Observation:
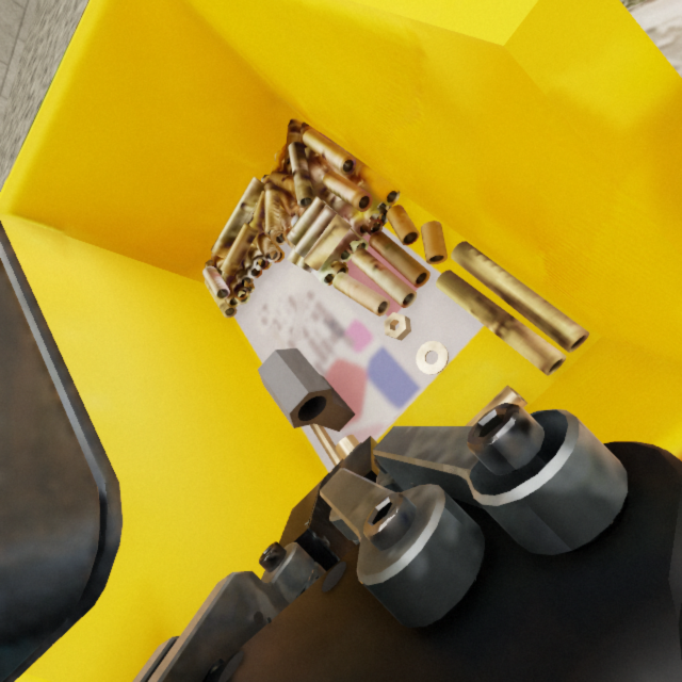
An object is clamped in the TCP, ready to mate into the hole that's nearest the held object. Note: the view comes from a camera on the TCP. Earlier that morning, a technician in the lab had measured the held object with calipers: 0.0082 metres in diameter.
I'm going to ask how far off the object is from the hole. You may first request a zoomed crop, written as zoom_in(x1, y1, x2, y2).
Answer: zoom_in(260, 370, 370, 480)
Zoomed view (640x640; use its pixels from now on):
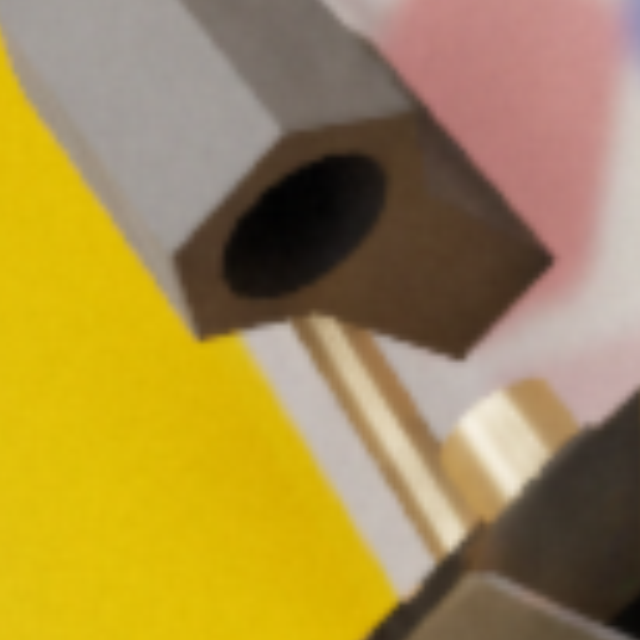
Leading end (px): [494, 423]
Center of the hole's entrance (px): [306, 227]
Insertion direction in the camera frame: [-0.56, -0.58, 0.60]
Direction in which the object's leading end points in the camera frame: [-0.57, -0.64, 0.52]
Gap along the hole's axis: 14.9 mm
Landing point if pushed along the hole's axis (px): [367, 260]
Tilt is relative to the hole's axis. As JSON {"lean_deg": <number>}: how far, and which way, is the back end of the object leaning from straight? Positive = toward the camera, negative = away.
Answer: {"lean_deg": -5.5}
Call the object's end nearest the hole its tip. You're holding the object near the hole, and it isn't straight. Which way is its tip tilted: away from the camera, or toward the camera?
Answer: toward
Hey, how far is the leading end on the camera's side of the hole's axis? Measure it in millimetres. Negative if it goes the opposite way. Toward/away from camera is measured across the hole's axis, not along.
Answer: -8.0
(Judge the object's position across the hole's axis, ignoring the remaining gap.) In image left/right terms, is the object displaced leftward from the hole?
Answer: No
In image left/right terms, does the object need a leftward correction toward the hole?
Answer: Yes
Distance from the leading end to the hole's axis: 8.2 mm
